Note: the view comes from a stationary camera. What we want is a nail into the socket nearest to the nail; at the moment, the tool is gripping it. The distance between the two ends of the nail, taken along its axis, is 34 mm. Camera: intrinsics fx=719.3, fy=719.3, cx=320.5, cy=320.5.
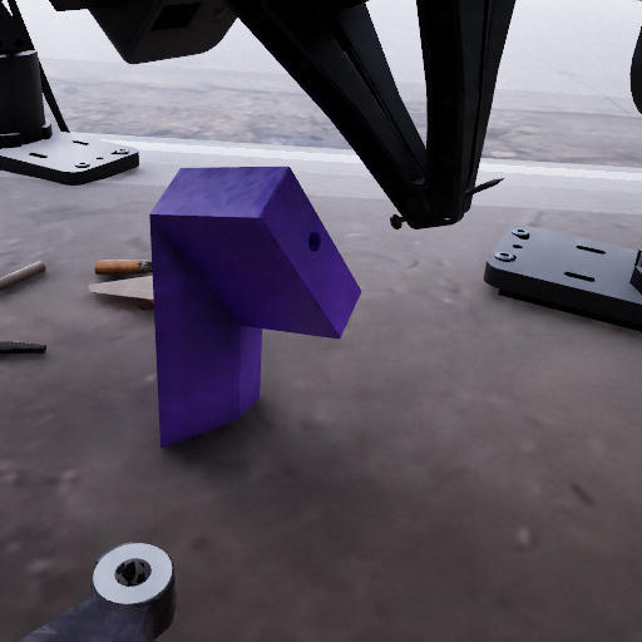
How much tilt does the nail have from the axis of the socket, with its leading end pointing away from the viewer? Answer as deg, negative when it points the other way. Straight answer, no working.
11
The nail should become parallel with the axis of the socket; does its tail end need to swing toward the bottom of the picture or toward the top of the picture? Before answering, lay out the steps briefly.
Leading end at (395, 222)
30 mm back along its center line: (491, 183)
If it were straight, that would be at (504, 225)
The difference has a component of 40.9 px toward the top of the picture
At about 4.22 px/mm, that's 40.9 / 4.22 = 9.7 mm
Its tail end leans asin(9.7 / 30) = 19° that way, so its leading end points toward the bottom of the picture
Final answer: down
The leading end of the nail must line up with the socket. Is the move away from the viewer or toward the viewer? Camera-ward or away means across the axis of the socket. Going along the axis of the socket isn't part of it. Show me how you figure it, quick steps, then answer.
Leading end at (395, 222), socket at (314, 241)
Gap along the axis ≈ 22.2 mm
Pushed straight in, it lands at (325, 220)
Its miss has a component of 9.6 px away from the viewer
Scale that way ≈ 1.96 px/mm
Offset = 9.6 / 1.96 = 4.9 mm
Final answer: toward
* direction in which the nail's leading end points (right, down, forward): [-0.69, 0.21, 0.70]
